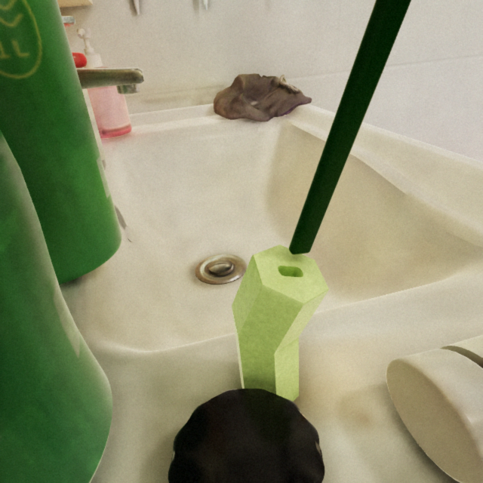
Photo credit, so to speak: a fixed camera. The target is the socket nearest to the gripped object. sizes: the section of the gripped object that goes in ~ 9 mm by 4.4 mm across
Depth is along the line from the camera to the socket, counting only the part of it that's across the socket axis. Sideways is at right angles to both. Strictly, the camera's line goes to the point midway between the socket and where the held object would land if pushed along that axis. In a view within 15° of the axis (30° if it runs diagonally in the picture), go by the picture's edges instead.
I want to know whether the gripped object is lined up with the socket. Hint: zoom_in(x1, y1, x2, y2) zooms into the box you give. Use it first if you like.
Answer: zoom_in(250, 160, 370, 280)
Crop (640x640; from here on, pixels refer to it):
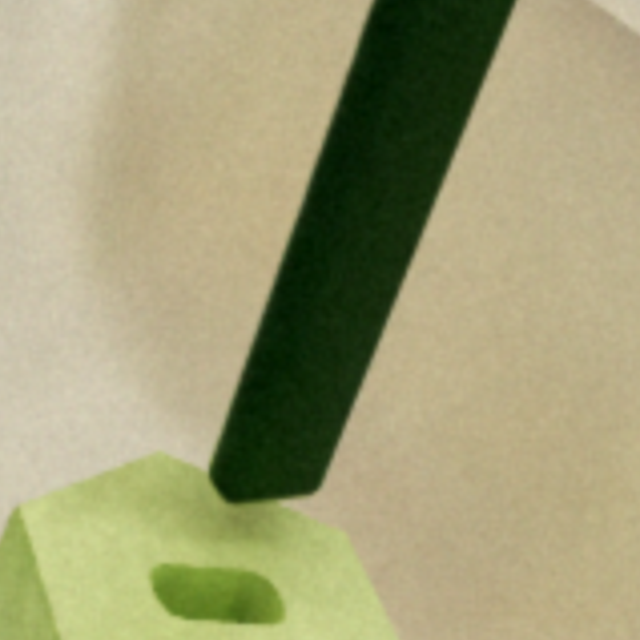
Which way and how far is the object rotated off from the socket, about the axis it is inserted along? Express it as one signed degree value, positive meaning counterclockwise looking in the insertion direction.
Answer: +11°
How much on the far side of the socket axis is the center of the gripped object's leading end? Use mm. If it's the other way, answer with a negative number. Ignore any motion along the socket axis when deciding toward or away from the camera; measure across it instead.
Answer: 9.1
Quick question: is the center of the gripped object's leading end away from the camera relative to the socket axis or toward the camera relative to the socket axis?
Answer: away
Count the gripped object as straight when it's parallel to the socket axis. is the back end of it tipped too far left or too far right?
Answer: left
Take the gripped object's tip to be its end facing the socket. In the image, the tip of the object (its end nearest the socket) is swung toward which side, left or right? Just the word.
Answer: right
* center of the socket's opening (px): (218, 594)
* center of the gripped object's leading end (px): (260, 491)
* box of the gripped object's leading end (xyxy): [203, 469, 317, 513]
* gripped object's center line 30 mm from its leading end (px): (396, 129)
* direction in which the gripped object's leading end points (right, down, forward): [-0.20, 0.79, 0.58]
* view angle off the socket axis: 52°
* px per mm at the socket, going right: 14.4
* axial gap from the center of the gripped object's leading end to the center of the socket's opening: 3.2 mm
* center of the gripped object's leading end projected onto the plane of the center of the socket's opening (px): (244, 522)
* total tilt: 5°
